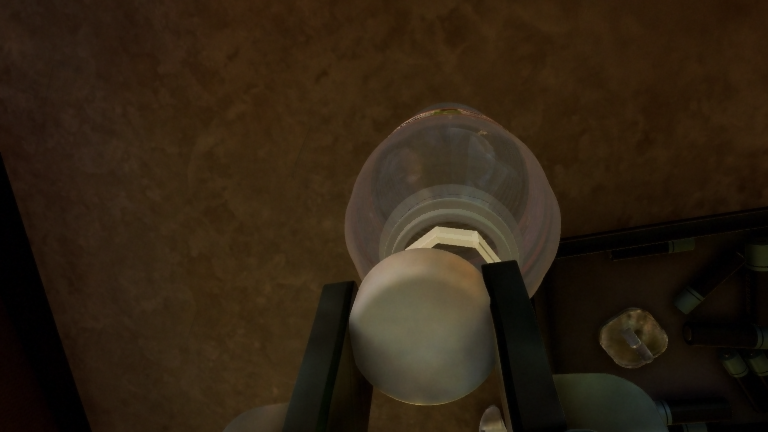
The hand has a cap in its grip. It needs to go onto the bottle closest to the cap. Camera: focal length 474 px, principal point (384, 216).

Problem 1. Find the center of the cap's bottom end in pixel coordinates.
(424, 314)
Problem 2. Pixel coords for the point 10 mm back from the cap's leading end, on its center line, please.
(423, 339)
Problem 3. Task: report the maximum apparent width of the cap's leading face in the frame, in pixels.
143 px
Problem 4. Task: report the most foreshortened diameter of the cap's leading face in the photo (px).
129 px
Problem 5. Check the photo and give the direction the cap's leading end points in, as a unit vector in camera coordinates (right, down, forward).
[0.10, -0.24, 0.96]
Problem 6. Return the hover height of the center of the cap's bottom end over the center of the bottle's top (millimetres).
7.3 mm
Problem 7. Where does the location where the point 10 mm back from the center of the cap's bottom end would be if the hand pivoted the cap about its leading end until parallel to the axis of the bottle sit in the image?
(422, 340)
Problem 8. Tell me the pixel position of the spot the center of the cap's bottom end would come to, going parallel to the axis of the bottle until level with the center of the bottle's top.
(426, 298)
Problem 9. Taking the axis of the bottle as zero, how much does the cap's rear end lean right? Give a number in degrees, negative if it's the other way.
1
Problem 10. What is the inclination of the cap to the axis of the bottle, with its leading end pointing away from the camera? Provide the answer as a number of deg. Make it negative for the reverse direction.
2
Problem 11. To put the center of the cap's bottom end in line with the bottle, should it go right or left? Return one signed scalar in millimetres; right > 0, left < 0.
5.0
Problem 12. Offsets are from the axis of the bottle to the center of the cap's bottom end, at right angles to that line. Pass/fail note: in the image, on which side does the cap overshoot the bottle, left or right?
Left
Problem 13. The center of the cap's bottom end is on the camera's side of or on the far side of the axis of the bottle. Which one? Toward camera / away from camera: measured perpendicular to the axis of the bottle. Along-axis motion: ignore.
far side
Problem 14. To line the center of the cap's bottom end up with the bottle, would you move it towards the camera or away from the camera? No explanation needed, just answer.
towards
